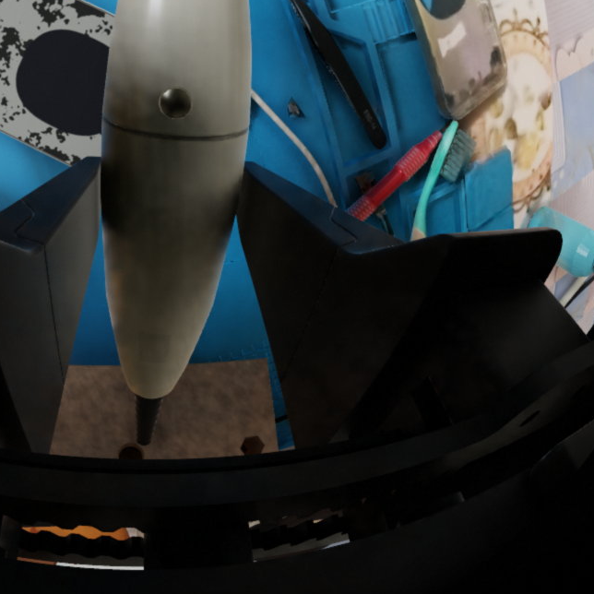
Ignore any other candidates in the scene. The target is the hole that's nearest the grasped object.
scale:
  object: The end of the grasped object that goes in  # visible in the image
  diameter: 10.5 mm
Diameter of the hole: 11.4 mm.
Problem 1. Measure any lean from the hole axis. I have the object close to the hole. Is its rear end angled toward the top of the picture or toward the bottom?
Top
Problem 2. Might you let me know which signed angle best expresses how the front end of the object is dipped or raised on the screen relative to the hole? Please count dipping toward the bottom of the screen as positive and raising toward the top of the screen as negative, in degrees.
+28°
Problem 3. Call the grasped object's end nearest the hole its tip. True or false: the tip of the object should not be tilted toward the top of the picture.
False
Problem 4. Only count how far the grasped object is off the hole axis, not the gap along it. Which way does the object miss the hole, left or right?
right
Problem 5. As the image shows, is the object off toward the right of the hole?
Yes
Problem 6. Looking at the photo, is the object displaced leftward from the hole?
No
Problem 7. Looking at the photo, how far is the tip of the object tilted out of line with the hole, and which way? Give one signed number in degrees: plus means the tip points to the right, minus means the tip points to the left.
-2°
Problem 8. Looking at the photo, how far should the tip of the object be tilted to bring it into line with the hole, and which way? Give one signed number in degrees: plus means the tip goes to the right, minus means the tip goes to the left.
2°
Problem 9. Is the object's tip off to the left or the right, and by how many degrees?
The left, 2°
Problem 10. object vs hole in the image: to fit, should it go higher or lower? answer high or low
low
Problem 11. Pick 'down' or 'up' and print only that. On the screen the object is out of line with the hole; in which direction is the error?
up
